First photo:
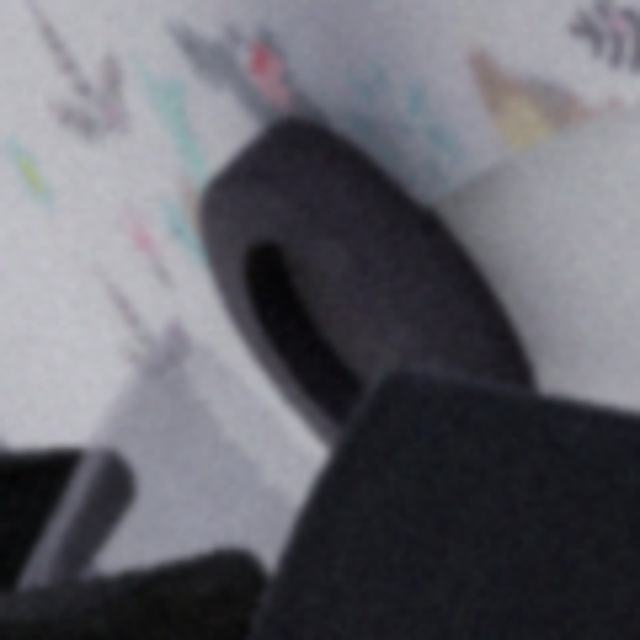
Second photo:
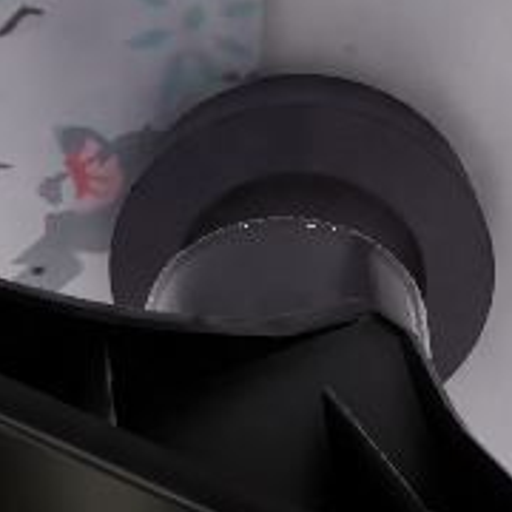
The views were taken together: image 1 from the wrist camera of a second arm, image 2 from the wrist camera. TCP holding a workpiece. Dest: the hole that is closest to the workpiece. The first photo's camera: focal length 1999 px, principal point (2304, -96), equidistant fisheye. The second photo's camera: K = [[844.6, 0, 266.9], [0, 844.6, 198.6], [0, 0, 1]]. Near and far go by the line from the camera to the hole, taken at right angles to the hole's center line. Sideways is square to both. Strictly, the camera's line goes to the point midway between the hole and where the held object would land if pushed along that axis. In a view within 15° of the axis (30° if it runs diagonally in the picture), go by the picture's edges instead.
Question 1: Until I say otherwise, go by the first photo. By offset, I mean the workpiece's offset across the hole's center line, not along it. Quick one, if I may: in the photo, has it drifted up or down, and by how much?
Up, 2 mm

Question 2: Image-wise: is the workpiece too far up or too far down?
Too far up

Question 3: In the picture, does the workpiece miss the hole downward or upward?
It misses upward in the picture.

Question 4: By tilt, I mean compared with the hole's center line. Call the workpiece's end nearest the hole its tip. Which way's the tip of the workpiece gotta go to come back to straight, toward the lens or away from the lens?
Away

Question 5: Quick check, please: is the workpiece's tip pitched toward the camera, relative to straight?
Yes

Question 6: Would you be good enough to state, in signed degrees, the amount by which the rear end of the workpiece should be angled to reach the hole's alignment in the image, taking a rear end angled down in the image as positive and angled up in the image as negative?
-1.8°

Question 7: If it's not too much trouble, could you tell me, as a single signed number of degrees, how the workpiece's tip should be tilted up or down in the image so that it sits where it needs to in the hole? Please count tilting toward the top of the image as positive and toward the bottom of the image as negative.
-1.8°

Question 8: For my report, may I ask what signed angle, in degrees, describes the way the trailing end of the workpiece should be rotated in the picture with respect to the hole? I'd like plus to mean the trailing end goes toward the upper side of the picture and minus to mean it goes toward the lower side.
+1.8°

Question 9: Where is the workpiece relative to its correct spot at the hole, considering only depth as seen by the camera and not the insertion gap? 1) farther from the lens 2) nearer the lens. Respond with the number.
2
